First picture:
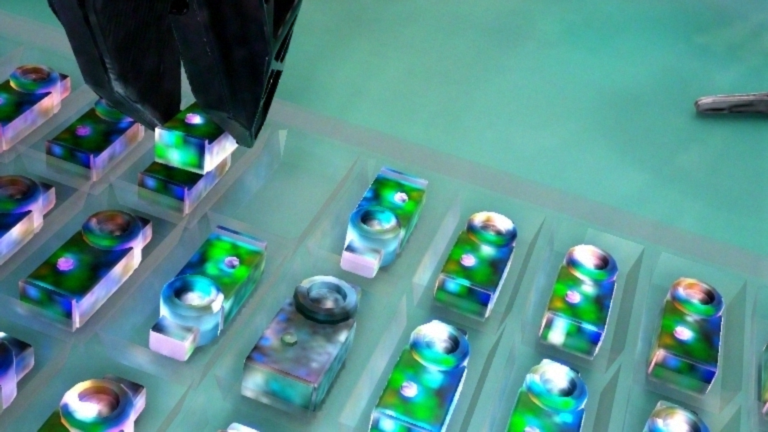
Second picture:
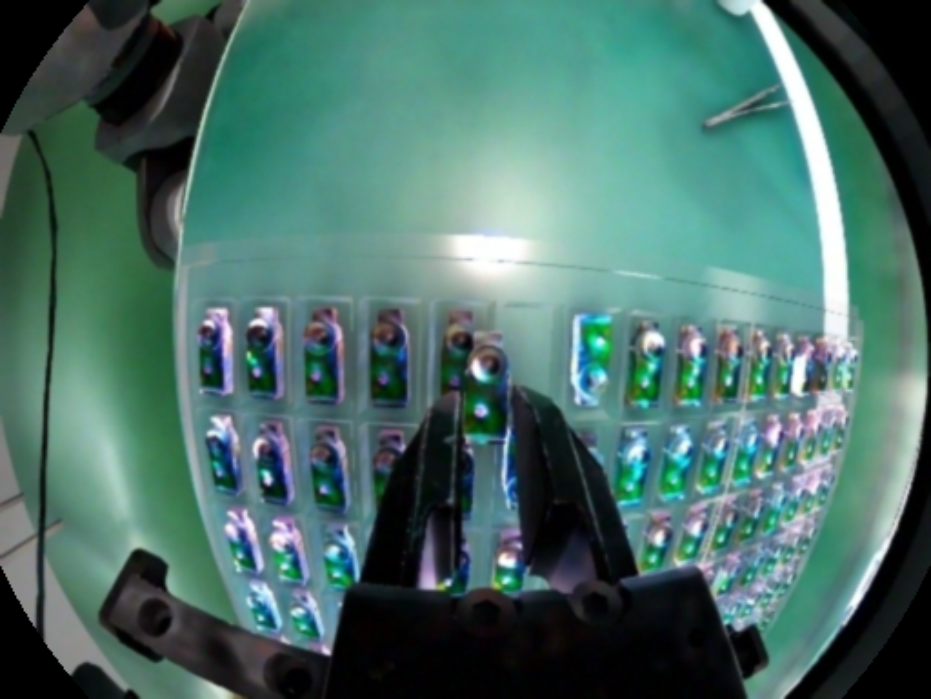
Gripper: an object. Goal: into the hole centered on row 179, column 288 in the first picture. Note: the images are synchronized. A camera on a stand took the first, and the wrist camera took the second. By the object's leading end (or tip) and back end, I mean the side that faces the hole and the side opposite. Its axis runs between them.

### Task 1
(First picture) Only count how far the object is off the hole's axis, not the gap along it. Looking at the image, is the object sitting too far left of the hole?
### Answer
Yes
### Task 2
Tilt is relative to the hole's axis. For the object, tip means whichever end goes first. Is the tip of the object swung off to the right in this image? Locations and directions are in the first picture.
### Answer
Yes.
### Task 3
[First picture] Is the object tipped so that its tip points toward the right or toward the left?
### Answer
Its tip points toward the right.
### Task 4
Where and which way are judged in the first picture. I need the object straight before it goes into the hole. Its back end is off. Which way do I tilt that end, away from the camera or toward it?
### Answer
Toward the camera.
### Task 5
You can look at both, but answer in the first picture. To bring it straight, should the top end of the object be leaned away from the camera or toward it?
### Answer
Lean it 5.4 degrees toward the camera.
